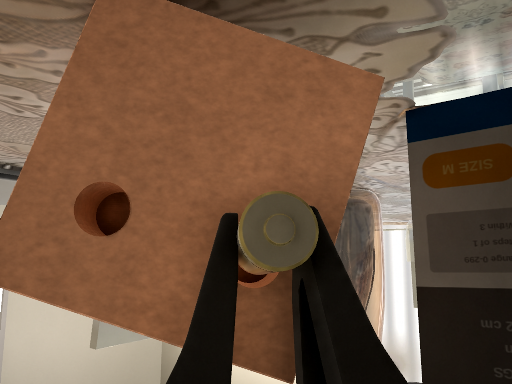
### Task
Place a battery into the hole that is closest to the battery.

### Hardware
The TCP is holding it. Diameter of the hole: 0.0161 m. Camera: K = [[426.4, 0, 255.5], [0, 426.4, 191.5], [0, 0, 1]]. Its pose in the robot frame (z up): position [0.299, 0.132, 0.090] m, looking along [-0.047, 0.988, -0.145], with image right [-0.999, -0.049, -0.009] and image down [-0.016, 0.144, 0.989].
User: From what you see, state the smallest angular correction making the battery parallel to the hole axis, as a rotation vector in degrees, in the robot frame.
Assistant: [-4, 0, 0]
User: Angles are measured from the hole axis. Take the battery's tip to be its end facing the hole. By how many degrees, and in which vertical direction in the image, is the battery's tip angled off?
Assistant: 4° down
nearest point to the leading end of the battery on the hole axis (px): (255, 260)
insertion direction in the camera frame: [-0.08, 0.14, 0.99]
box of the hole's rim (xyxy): [227, 232, 281, 287]
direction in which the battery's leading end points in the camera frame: [-0.07, 0.20, 0.98]
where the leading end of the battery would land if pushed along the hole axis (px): (257, 249)
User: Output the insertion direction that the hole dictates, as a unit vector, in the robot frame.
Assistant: [0.03, 1.00, 0.00]
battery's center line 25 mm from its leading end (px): (266, 241)
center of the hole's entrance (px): (254, 260)
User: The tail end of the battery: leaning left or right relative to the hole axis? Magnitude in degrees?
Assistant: 0°
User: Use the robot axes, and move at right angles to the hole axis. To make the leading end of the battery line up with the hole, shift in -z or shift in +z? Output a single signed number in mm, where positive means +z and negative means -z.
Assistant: 3
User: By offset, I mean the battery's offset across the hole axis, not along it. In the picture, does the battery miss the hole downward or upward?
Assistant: It misses upward in the picture.
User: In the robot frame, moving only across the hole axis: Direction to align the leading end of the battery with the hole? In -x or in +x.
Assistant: +x
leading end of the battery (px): (258, 249)
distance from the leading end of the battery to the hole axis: 3 mm
